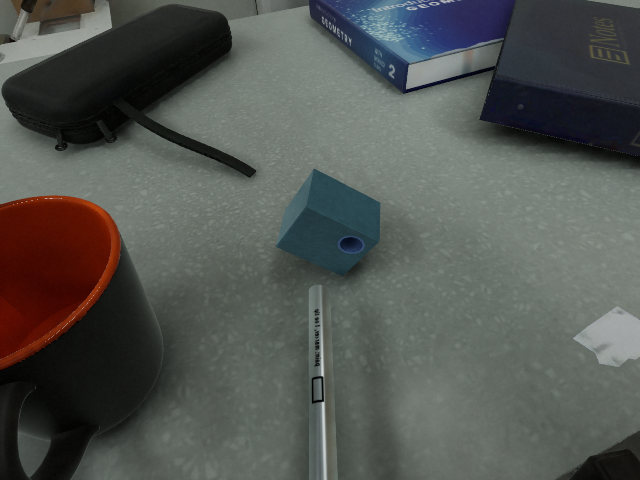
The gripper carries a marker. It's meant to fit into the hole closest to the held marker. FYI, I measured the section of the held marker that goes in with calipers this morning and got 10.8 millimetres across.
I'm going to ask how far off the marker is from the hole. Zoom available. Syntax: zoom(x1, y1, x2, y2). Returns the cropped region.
zoom(210, 210, 390, 390)
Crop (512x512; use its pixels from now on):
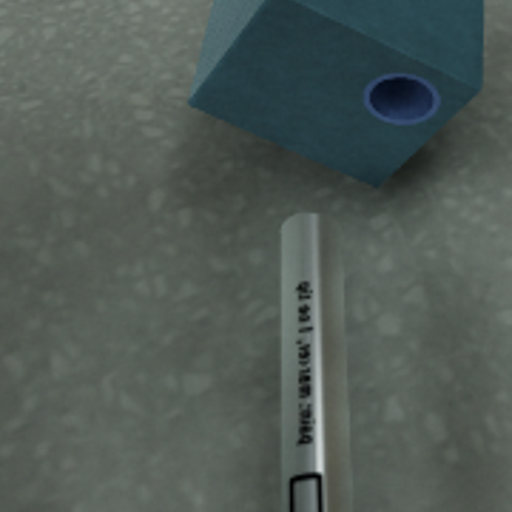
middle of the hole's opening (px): (401, 99)
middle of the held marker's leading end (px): (310, 225)
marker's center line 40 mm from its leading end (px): (315, 438)
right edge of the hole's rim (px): (433, 103)
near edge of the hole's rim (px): (404, 77)
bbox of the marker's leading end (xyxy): [280, 207, 340, 242]
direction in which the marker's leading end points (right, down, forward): [-0.02, -0.75, 0.67]
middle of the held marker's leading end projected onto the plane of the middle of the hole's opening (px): (330, 89)
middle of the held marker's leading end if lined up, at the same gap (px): (389, 236)
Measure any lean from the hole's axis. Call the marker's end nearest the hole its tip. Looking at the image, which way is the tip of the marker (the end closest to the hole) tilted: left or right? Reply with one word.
left
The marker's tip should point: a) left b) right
b
